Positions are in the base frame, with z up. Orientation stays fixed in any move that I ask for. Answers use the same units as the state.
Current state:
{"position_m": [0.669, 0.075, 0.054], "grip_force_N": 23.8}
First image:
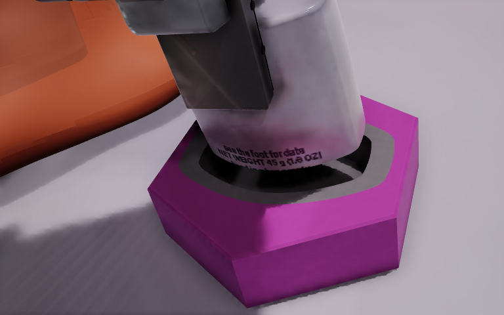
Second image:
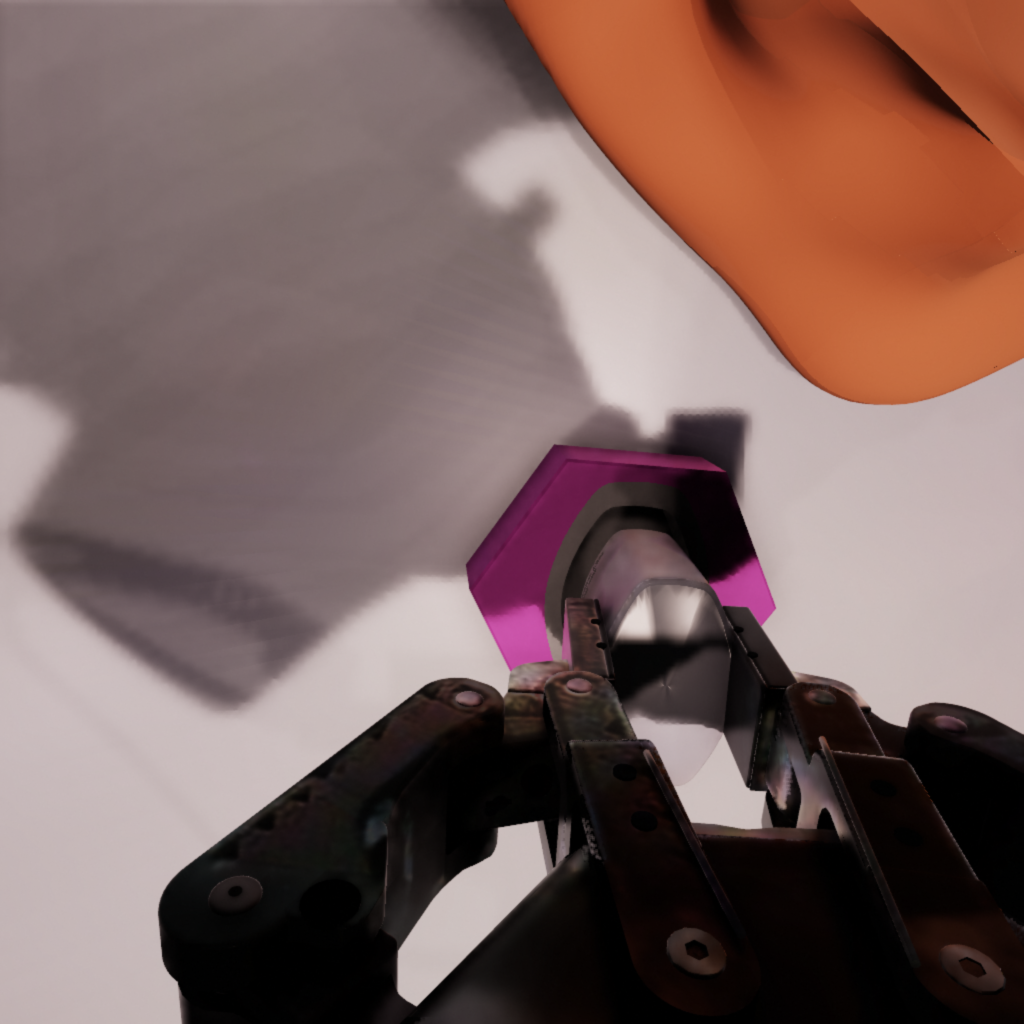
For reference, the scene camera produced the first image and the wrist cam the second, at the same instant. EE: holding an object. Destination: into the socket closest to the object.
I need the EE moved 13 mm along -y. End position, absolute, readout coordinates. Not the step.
[0.669, 0.062, 0.054]
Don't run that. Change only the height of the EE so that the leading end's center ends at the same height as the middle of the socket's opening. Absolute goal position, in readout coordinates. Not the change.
[0.669, 0.075, 0.047]
